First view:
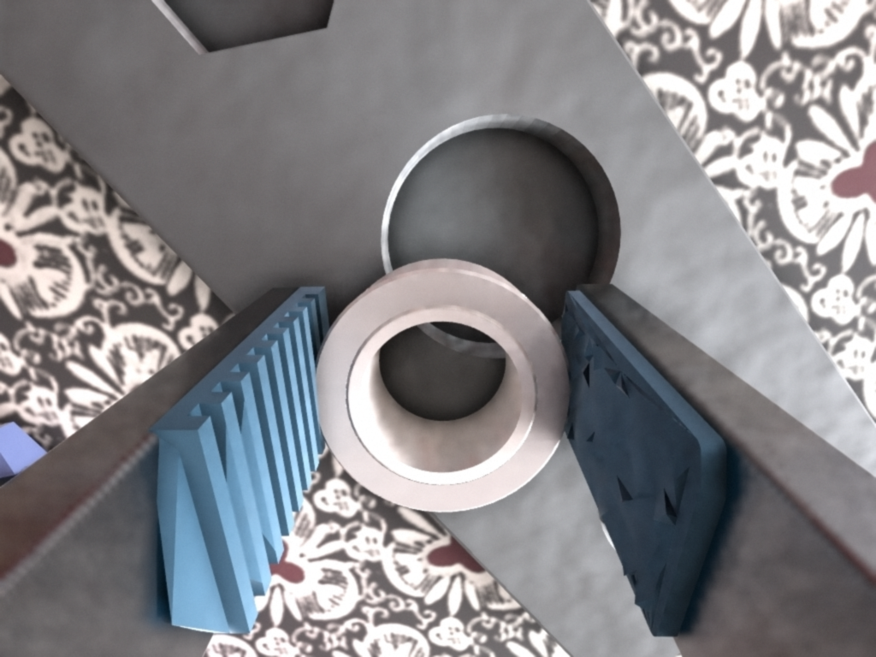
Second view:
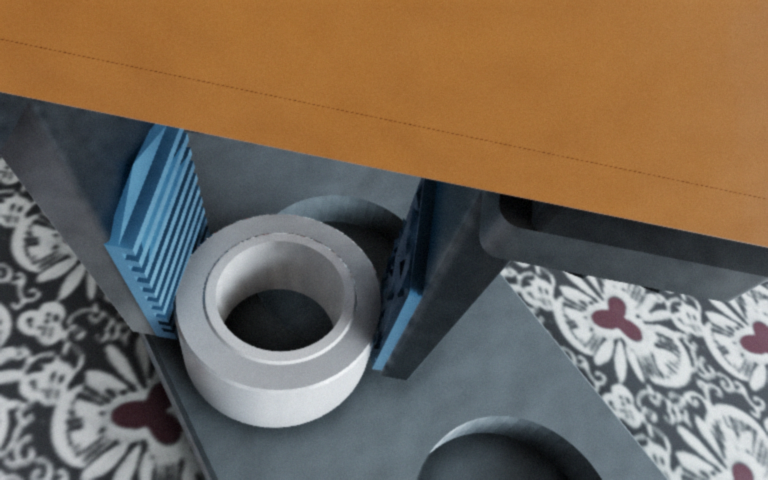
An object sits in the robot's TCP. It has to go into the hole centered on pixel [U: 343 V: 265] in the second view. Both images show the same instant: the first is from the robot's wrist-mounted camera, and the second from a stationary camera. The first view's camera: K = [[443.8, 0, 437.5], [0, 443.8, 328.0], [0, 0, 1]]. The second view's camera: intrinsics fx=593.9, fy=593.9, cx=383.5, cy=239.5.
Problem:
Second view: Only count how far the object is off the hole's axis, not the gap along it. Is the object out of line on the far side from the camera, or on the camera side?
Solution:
On the camera side, 22.0 mm.
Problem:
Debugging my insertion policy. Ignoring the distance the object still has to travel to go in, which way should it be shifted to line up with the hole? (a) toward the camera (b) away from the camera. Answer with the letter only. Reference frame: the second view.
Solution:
b
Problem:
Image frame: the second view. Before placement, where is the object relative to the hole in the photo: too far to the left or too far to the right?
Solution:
It's too far to the left.
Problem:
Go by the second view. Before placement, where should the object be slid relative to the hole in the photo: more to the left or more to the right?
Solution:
It should be slid more to the right.
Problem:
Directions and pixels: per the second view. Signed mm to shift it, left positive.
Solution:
-11.4 mm
